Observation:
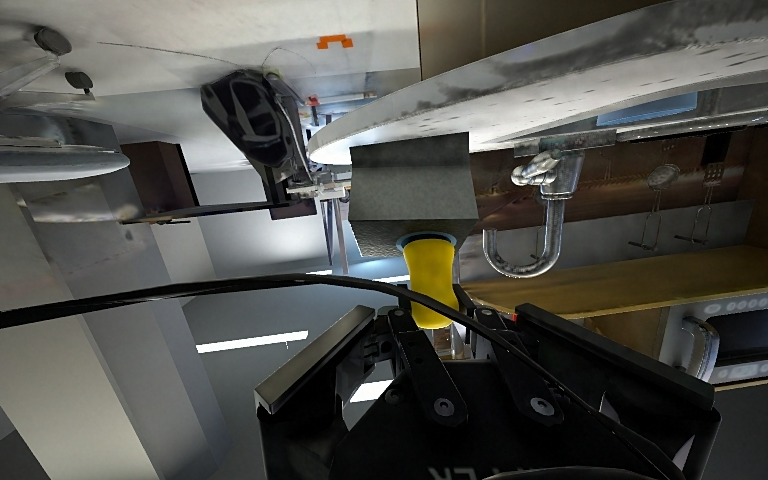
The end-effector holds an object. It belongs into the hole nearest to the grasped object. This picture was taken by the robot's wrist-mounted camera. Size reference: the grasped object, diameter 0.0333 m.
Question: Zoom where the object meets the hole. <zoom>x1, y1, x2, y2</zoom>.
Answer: <zoom>340, 170, 520, 350</zoom>
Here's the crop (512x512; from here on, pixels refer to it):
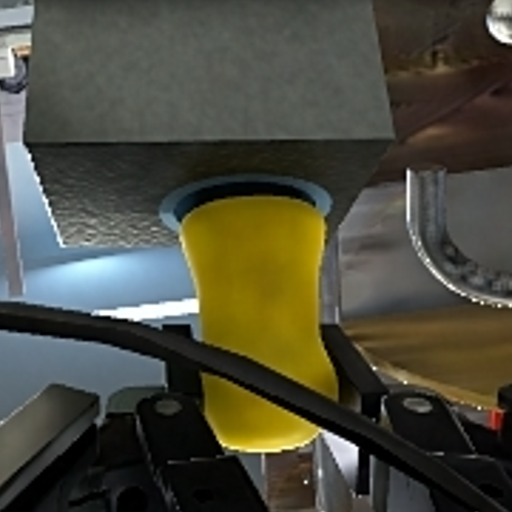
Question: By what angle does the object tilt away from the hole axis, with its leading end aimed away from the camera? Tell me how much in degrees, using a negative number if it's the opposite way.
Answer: -4
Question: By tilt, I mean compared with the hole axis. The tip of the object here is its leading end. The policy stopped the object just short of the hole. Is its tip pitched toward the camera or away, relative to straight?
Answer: Its tip is pitched toward the camera.
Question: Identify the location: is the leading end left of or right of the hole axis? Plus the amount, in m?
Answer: right, 0.0015 m
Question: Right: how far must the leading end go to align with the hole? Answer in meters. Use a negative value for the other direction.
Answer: -0.0015
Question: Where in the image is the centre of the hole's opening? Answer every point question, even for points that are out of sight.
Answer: (242, 211)
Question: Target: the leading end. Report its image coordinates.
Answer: (249, 217)
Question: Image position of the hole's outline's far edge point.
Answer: (244, 236)
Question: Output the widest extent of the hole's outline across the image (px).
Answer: 142 px
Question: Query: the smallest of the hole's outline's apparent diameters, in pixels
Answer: 55 px
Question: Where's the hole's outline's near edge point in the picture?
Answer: (240, 181)
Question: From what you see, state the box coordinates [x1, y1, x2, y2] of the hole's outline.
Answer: [173, 181, 315, 237]
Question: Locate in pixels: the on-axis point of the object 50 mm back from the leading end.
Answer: (265, 441)
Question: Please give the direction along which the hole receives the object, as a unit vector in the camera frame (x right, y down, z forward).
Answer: [0.01, -0.91, 0.41]
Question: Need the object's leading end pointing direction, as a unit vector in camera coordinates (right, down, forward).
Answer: [0.00, -0.94, 0.35]
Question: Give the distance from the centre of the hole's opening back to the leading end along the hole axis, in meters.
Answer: 0.0032 m
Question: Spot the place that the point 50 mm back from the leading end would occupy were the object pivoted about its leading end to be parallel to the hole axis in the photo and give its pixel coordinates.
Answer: (265, 440)
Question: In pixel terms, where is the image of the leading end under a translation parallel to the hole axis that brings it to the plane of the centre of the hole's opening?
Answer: (248, 204)
